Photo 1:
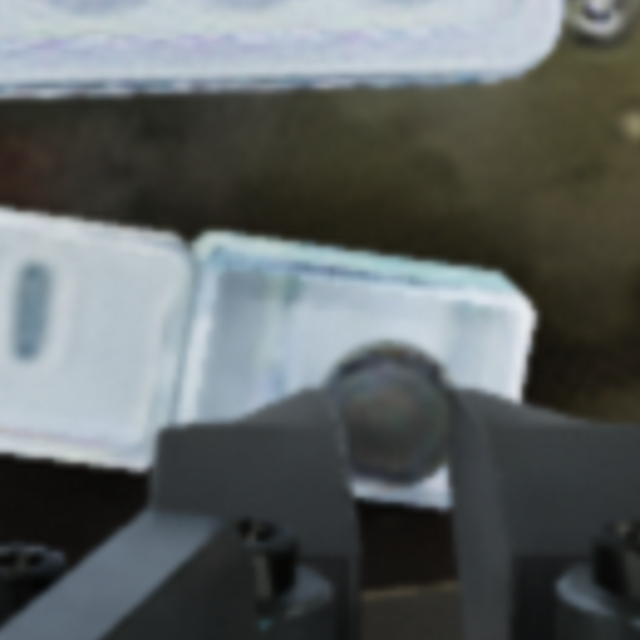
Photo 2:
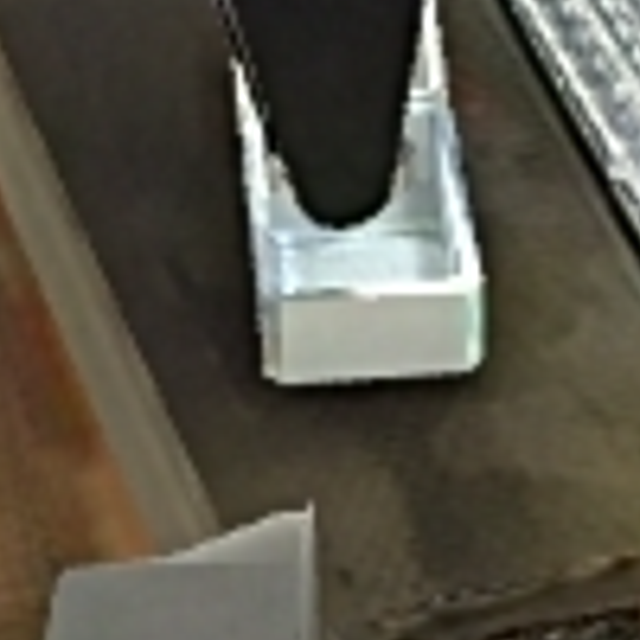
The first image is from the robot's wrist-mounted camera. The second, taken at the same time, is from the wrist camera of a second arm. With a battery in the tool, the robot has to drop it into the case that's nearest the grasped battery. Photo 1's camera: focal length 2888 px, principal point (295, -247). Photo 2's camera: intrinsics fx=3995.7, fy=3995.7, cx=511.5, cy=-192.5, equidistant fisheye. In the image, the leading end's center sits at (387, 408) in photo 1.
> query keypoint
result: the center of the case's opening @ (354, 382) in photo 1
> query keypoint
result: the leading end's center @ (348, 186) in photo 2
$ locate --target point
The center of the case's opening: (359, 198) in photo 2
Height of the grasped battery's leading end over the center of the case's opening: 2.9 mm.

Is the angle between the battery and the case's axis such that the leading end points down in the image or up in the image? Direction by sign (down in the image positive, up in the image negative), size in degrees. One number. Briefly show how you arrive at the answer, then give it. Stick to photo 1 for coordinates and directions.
Leading end at (387, 408)
10 mm back along its center line: (393, 449)
If it were straight, that would be at (412, 440)
The difference has a component of 8.8 px down in the image
At about 13.2 px/mm, that's 8.8 / 13.2 = 0.7 mm
Its rear end leans asin(0.7 / 10) = 4° that way, so its leading end points up in the image
=> -4
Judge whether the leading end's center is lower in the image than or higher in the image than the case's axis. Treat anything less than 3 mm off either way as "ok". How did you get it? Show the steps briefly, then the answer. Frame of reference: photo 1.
Leading end at (387, 408), case at (354, 382)
Gap along the axis ≈ 2.9 mm
Pushed straight in, it lands at (380, 399)
Its miss has a component of 17.1 px down in the image
Scale that way ≈ 12.48 px/mm
Offset = 17.1 / 12.48 = 1.4 mm
=> ok
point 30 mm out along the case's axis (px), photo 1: (432, 485)
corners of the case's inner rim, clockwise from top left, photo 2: (258, 121), (436, 110), (466, 280), (277, 292)
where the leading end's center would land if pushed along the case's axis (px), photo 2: (349, 215)
